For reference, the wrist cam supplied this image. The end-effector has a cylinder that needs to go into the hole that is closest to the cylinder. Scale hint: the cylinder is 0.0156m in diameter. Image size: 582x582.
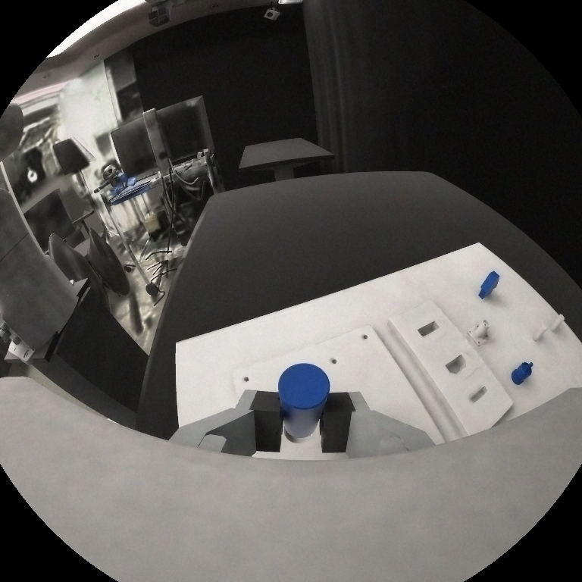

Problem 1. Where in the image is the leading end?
(300, 423)

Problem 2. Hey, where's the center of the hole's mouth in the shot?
(298, 430)

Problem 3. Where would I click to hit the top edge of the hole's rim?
(298, 417)

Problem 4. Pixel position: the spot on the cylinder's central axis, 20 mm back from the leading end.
(301, 411)

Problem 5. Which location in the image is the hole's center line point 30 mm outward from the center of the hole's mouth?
(292, 417)

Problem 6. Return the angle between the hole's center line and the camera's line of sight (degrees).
13.3

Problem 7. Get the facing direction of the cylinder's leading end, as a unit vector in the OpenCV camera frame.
[0.01, 0.72, 0.69]

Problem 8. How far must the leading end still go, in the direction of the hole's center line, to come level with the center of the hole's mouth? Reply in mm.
Unclear from nearly end-on: probably 19 to 35 mm. A look from the side would settle it.

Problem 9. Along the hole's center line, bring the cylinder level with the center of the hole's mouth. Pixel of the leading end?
(304, 433)

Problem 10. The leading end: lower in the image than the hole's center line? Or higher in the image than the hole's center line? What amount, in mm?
2.5 mm lower

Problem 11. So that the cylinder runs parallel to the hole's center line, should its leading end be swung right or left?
right
